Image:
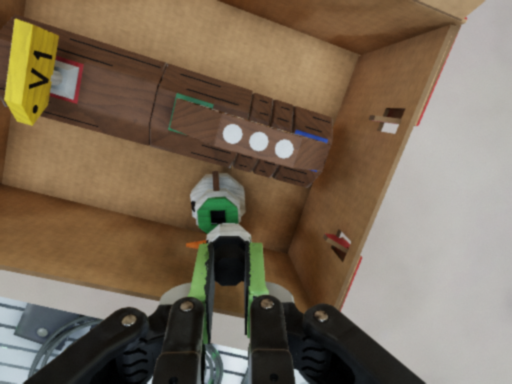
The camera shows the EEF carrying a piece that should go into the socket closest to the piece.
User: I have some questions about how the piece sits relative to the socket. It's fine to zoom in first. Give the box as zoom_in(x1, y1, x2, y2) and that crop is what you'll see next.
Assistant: zoom_in(190, 180, 290, 280)
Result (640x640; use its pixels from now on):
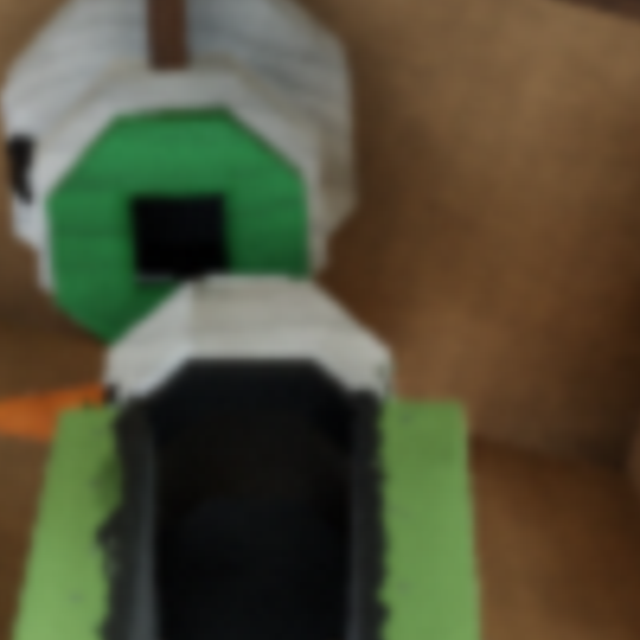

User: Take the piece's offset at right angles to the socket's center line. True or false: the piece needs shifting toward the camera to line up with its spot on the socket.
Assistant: True

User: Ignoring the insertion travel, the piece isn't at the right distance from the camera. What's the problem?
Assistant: It's too far from the camera.

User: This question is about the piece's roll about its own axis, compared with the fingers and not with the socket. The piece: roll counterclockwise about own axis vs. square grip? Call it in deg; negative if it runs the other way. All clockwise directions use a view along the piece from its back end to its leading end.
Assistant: -1

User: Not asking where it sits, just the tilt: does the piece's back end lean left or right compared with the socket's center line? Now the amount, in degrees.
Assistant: 1° left

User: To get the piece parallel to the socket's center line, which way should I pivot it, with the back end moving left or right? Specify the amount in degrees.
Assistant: 1° right

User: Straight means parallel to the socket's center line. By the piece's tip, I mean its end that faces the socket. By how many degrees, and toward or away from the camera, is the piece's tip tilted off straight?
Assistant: 9 degrees, toward the camera.

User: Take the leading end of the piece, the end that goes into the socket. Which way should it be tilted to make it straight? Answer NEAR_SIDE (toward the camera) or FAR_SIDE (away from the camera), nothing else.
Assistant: FAR_SIDE

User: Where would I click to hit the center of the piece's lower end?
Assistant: (246, 298)

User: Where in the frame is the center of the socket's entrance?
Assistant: (179, 244)

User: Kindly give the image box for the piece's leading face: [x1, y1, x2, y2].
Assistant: [210, 267, 283, 329]

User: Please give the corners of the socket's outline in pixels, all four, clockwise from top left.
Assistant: (121, 198), (229, 189), (236, 289), (130, 298)

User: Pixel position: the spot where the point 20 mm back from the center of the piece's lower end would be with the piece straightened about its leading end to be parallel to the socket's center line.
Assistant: (252, 384)

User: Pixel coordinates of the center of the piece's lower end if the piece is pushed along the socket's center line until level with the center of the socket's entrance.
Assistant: (245, 274)
